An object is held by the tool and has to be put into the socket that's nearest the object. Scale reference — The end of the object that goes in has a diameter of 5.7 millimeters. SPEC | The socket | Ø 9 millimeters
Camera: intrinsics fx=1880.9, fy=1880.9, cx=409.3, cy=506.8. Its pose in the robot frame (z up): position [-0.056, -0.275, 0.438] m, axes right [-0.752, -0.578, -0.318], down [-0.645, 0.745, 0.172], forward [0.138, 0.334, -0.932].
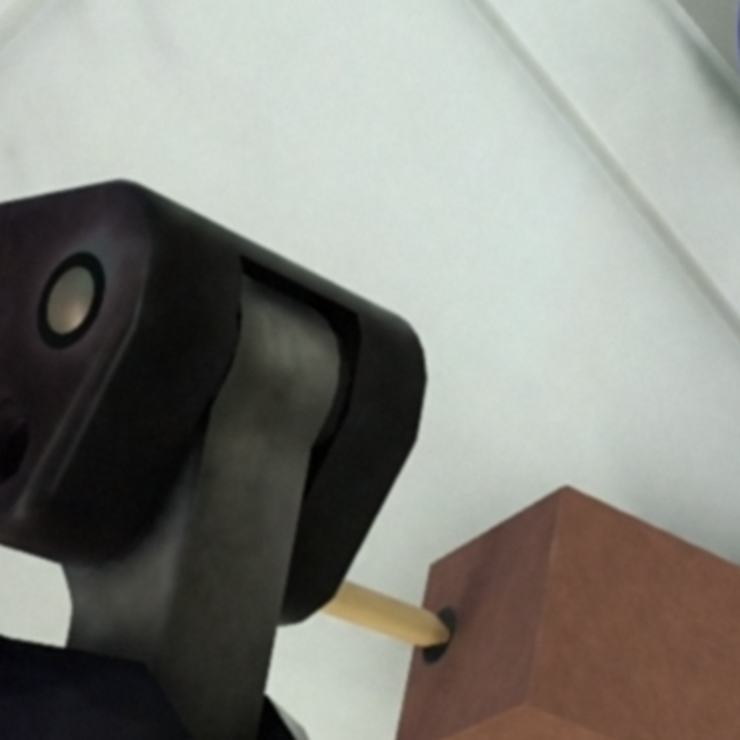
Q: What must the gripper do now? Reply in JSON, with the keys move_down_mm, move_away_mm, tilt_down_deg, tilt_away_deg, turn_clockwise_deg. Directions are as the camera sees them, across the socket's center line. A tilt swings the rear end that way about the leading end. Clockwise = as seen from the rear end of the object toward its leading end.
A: {"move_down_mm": 0.3, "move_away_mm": 5.0, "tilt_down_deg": -2, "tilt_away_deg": 21, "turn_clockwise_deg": 0}

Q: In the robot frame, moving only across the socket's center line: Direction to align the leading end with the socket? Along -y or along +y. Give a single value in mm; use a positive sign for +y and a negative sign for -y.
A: 2.6

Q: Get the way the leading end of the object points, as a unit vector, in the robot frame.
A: [-0.59, 0.06, -0.81]

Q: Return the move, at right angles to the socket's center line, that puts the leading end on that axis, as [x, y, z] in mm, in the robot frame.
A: [2.2, 2.6, -3.7]

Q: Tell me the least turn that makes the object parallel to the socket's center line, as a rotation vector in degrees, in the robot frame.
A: [-6, 20, 5]

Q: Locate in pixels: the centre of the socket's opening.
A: (438,636)

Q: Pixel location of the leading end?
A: (444,636)

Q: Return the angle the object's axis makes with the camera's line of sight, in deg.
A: 44°

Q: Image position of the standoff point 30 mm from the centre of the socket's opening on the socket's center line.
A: (271,565)

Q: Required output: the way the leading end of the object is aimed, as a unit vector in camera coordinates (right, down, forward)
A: [0.67, 0.28, 0.69]

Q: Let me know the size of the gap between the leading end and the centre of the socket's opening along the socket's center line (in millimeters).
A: 1.4 mm

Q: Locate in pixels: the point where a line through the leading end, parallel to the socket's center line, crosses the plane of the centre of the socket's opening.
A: (452,639)
